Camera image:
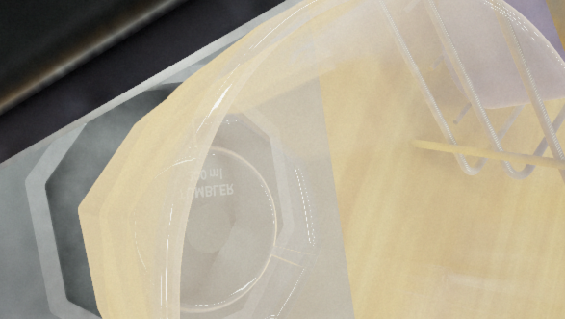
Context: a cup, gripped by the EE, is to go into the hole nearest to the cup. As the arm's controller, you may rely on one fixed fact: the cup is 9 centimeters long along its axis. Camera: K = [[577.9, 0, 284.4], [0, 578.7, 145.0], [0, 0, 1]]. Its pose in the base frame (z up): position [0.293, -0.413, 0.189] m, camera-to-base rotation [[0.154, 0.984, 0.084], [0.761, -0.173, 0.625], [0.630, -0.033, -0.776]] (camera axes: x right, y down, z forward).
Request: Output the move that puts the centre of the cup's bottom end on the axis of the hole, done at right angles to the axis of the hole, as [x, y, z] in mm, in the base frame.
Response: [-5.6, -1.8, 0.0]
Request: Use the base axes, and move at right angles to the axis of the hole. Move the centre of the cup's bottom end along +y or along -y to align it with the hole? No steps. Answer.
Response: -y
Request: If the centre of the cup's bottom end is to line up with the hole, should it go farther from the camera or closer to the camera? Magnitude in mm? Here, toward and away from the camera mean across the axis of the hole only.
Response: closer, 4 mm
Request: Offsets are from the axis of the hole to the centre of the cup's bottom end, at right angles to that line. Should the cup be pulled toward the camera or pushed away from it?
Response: pulled
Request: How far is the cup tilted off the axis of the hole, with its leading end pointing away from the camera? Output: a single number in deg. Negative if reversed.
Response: 9
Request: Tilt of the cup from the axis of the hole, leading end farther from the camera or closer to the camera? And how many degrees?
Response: farther, 9°
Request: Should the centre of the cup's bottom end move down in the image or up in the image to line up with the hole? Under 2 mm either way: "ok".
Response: up
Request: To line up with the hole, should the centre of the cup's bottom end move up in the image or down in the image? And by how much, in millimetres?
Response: up, 5 mm
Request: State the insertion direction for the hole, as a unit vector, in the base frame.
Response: [0.00, 0.00, -1.00]
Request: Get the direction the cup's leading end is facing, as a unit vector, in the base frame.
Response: [0.05, 0.15, -0.99]
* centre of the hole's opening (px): [181, 208]
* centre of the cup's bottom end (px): [203, 227]
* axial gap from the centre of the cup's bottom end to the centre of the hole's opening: 7 mm
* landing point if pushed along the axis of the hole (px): [189, 225]
